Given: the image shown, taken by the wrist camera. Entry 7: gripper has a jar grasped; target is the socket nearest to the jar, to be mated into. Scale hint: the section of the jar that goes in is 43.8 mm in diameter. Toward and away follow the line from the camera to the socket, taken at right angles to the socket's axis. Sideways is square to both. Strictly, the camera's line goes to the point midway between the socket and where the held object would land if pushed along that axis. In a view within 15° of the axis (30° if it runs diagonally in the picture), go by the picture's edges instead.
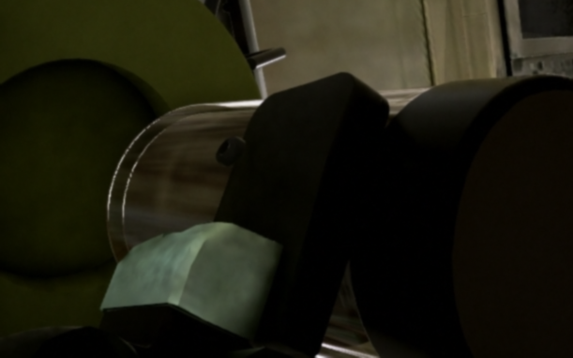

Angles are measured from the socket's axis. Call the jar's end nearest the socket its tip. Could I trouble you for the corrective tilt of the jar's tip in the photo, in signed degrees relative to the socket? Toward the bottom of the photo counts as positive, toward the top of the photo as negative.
-9°
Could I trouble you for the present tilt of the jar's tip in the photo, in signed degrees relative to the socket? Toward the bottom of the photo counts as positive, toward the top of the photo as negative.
+9°
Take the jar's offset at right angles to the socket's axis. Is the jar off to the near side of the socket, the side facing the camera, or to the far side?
far
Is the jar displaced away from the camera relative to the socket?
Yes
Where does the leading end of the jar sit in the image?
[201, 208]
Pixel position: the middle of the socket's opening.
[77, 176]
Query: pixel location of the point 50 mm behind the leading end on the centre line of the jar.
[354, 225]
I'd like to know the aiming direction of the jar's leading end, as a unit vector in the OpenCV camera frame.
[-0.65, 0.01, 0.76]
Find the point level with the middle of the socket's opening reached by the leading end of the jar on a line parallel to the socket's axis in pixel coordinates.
[175, 197]
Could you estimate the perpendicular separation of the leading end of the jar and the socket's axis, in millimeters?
22.5 mm
